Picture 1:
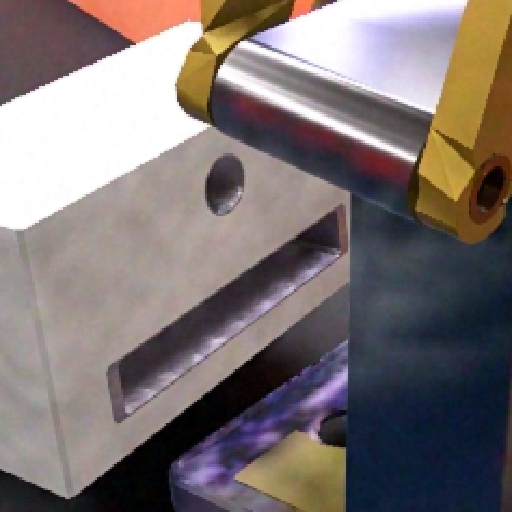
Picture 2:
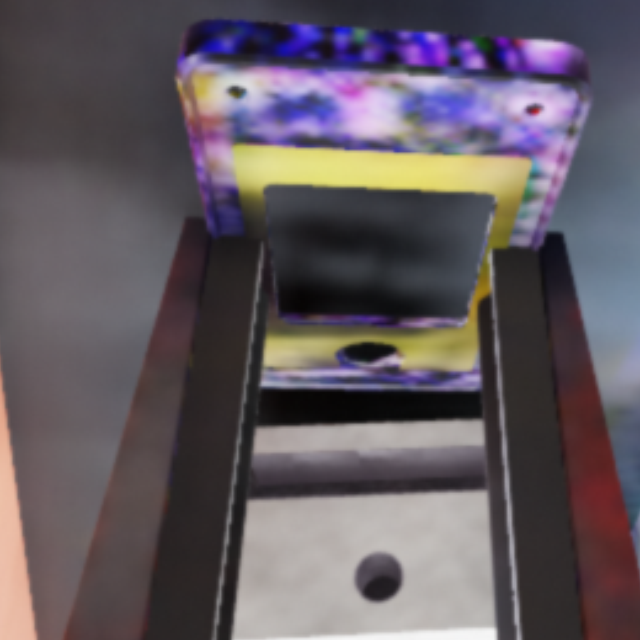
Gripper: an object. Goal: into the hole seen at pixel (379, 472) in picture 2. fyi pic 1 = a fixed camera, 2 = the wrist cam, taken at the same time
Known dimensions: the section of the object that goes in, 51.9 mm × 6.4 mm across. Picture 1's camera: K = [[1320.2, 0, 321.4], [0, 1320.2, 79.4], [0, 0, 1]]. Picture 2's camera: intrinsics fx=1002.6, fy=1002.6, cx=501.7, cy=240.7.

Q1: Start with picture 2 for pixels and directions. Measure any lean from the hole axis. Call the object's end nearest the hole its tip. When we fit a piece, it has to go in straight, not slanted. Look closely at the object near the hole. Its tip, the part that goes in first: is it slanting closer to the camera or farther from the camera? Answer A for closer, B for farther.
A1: B
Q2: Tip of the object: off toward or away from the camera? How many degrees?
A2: Away, 2°
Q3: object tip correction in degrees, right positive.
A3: 4
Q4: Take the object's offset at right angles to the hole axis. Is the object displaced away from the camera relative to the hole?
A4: Yes
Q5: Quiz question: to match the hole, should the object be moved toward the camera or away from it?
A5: Toward it
